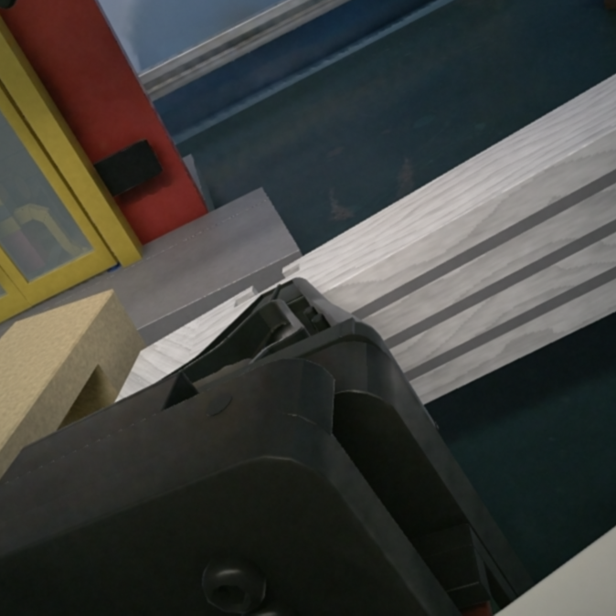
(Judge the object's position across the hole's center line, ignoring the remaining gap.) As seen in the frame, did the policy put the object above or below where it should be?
Above
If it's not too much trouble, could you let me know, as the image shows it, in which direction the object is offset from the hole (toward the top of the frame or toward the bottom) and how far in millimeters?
Toward the top of the frame, 4.6 mm
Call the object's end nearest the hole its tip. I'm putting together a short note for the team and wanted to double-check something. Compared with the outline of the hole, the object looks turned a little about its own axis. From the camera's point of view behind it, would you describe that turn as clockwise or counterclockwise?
Clockwise
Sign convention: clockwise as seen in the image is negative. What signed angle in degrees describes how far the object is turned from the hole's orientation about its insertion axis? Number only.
-3.6
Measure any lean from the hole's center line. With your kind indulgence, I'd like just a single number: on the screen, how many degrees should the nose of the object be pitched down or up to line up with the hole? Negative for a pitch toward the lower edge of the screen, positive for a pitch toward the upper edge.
+12.3°
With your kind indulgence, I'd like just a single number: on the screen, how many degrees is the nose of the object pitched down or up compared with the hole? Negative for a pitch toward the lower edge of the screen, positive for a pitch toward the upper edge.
-12.3°
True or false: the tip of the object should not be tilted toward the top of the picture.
False
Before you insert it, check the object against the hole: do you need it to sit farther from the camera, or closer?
Closer
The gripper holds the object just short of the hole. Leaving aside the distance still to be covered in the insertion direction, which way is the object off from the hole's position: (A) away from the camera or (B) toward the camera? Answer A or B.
A
